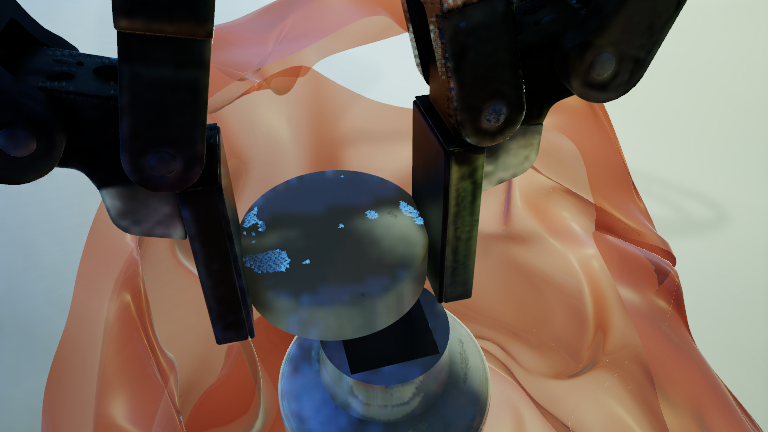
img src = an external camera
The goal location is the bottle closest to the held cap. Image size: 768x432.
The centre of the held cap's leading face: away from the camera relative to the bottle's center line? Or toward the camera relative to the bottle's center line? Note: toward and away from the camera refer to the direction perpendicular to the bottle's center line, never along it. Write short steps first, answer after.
Leading end at [336, 265], bottle at [384, 326]
Gap along the axis ≈ 19.9 mm
Pushed straight on, it lands at [341, 319]
Its miss has a component of 9.2 px away from the camera
Scale that way ≈ 3.47 px/mm
Offset = 9.2 / 3.47 = 2.7 mm
Answer: away
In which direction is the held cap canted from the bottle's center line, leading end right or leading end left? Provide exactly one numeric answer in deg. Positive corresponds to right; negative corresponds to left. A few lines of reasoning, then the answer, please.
Leading end at [336, 265]
10 mm back along its center line: [333, 232]
If it were straight, that would be at [333, 234]
The difference has a component of 0.2 px right
At about 4.86 px/mm, that's 0.2 / 4.86 = 0.0 mm
Its top leans asin(0.0 / 10) = 0° that way
Answer: 0
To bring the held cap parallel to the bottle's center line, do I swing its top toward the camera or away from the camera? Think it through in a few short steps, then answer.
If it were straight, the held cap would be seen about 41° from end-on
It's seen about 43° from end-on
Its top leans 43 - 41 = 2° away from the camera, so its leading end points toward the camera
Answer: toward
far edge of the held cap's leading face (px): [335, 205]
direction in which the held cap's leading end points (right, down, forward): [0.00, 0.73, 0.68]
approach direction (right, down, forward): [0.00, 0.71, 0.71]
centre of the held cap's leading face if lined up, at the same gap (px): [383, 272]
